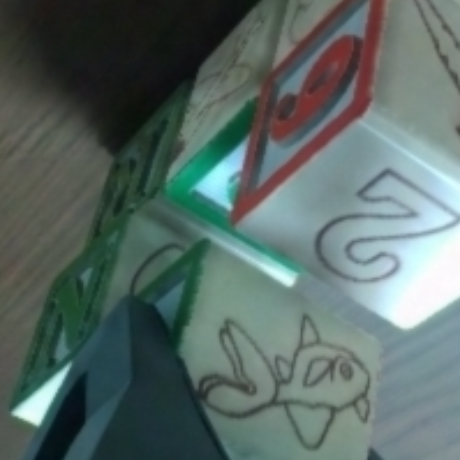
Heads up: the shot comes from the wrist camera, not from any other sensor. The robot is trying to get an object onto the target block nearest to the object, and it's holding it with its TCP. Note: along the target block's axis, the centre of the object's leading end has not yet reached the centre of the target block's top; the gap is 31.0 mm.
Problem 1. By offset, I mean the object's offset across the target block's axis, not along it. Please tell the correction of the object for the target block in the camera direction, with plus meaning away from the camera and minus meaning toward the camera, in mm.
+3.9 mm

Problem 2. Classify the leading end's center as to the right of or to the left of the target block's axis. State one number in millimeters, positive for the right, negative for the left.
-2.1

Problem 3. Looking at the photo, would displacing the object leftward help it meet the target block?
No

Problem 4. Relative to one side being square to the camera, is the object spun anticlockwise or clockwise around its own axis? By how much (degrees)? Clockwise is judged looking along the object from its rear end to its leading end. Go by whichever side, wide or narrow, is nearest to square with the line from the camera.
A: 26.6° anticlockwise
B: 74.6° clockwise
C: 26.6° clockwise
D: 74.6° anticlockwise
C
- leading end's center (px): (239, 330)
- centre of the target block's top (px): (283, 194)
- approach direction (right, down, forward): [0.13, -0.82, 0.56]
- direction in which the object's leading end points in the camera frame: [0.14, -0.82, 0.56]
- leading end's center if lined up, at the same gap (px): (250, 348)
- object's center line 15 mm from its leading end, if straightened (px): (220, 417)
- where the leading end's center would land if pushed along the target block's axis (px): (274, 175)
